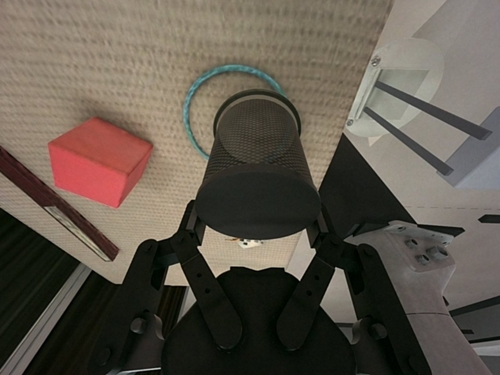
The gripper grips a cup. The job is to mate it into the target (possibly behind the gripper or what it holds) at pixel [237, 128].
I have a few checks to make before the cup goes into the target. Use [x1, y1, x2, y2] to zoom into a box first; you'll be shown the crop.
[140, 10, 410, 280]
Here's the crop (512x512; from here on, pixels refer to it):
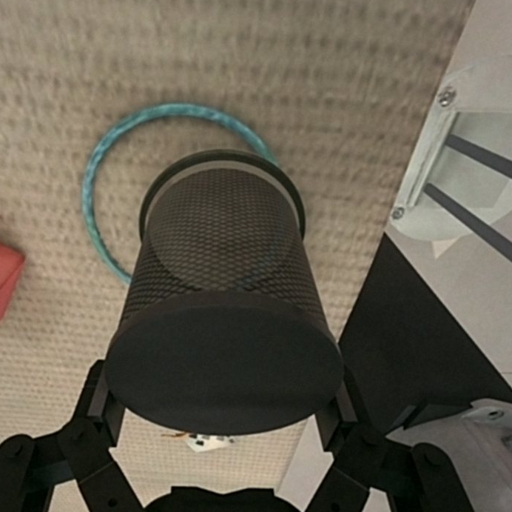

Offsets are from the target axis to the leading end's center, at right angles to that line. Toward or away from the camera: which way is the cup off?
Toward the camera

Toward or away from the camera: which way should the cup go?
Away from the camera

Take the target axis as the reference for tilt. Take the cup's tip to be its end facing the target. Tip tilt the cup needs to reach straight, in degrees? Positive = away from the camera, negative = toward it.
+7°

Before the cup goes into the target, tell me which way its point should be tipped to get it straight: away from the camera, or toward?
Away

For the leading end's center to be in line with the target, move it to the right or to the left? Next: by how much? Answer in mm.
left, 22 mm

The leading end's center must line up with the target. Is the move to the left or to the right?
left
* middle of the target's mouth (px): [184, 225]
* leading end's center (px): [221, 234]
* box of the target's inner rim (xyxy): [88, 113, 280, 301]
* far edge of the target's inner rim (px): [180, 301]
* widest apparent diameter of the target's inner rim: 196 px
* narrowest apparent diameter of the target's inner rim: 183 px
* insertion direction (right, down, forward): [0.03, -0.68, 0.73]
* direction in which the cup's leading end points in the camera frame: [0.03, -0.76, 0.64]
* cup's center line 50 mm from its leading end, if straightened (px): [221, 285]
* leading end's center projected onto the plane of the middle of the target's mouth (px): [221, 211]
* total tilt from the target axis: 7 degrees
